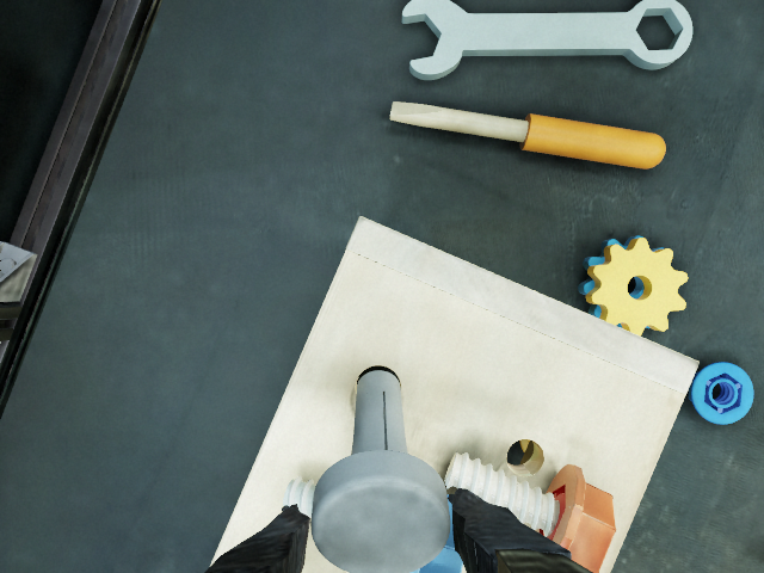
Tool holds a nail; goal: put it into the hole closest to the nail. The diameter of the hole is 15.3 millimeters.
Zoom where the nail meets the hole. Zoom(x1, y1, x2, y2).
zoom(270, 320, 460, 510)
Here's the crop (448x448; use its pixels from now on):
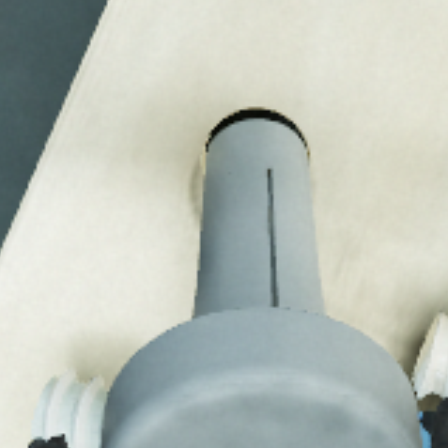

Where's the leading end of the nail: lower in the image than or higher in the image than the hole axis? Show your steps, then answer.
Leading end at [256, 160], hole at [256, 161]
Gap along the axis ≈ 7.7 mm
Pushed straight in, it lands at [256, 150]
Its miss has a component of 11.5 px toward the top of the picture
Scale that way ≈ 7.02 px/mm
Offset = 11.5 / 7.02 = 1.6 mm
Answer: Higher

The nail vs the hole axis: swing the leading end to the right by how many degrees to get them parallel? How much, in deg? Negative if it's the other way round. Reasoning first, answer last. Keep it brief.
Leading end at [256, 160]
30 mm back along its center line: [259, 319]
If it were straight, that would be at [257, 209]
The difference has a component of 2.4 px to the right
At about 8.8 px/mm, that's 2.4 / 8.8 = 0.3 mm
Its back end leans asin(0.3 / 30) = 1° that way, so its leading end points to the left
Answer: 1

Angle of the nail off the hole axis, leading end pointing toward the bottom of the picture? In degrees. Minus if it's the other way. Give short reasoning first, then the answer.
Leading end at [256, 160]
30 mm back along its center line: [259, 319]
If it were straight, that would be at [257, 209]
The difference has a component of 116.8 px toward the bottom of the picture
At about 8.81 px/mm, that's 116.8 / 8.81 = 13.3 mm
Its back end leans asin(13.3 / 30) = 26° that way, so its leading end points toward the top of the picture
Answer: -26

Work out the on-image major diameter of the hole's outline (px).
108

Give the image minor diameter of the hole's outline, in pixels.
106

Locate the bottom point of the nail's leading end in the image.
[256, 201]

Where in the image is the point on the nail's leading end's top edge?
[257, 117]

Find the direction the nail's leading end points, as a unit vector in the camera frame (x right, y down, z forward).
[-0.02, -0.44, 0.90]

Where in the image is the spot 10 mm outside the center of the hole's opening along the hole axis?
[256, 175]
